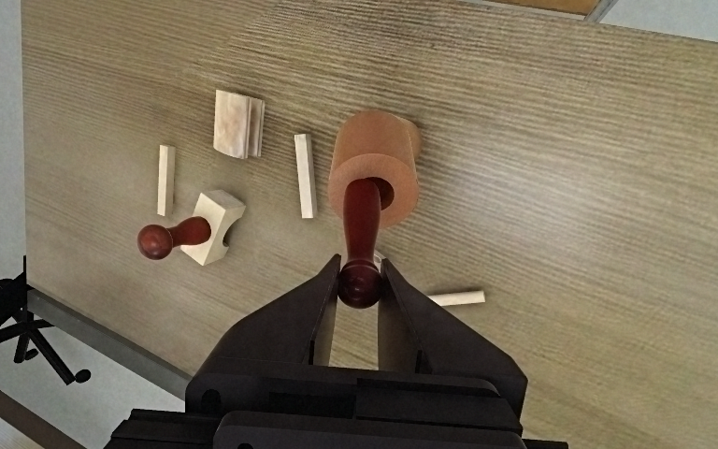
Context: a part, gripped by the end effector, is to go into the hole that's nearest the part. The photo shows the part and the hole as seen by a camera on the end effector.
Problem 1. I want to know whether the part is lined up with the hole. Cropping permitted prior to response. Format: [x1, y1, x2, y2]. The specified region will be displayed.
[270, 150, 460, 340]
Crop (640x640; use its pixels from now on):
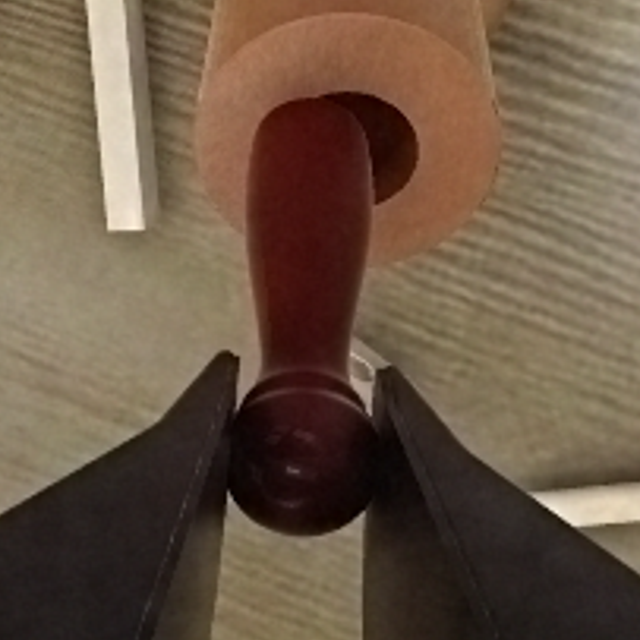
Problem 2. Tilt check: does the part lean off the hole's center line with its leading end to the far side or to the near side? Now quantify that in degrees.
0°
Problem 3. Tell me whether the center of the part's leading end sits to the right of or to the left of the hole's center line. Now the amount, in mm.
left, 5.7 mm
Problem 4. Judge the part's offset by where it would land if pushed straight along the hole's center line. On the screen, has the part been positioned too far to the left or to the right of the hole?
It has been positioned too far to the left.
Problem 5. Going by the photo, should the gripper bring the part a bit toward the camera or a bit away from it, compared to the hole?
A bit away from the camera, 2.6 mm.
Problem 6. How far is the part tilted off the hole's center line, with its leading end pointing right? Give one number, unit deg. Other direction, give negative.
0
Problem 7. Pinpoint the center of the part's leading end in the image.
(310, 143)
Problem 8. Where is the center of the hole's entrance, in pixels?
(346, 153)
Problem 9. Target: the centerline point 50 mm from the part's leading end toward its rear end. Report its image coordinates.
(301, 374)
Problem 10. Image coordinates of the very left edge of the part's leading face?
(252, 142)
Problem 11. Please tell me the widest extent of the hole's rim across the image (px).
144 px
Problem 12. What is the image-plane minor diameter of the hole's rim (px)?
118 px
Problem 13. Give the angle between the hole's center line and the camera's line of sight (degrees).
35°
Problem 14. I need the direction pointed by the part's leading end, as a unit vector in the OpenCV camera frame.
[0.03, -0.64, 0.77]
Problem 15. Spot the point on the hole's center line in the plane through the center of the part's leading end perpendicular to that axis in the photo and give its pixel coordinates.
(346, 158)
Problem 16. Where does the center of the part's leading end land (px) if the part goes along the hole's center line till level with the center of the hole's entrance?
(310, 138)
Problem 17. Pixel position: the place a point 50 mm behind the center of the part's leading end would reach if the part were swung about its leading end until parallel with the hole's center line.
(300, 372)
